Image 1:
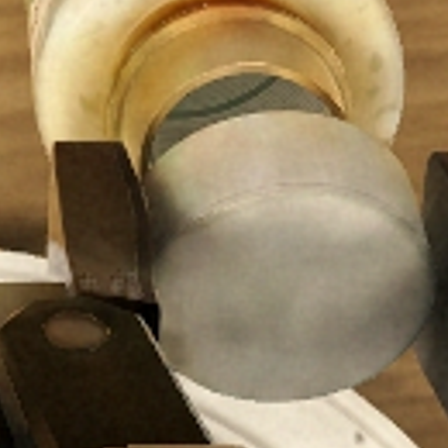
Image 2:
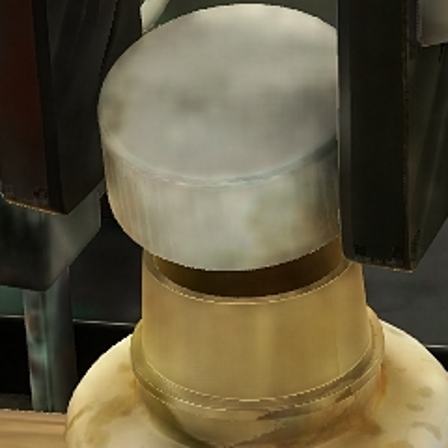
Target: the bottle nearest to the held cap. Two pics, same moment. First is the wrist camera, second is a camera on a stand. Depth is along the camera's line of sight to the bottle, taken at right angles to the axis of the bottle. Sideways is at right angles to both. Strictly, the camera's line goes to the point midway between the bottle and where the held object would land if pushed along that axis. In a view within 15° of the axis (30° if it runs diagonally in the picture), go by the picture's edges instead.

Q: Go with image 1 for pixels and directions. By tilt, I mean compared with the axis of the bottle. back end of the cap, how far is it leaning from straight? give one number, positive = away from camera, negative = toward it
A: +15°

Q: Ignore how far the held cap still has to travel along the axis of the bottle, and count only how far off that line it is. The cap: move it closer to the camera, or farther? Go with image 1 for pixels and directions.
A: Closer

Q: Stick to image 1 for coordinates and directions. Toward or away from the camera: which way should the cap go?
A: Toward the camera

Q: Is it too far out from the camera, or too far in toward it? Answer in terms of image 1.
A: Too far out from the camera, 2 mm.
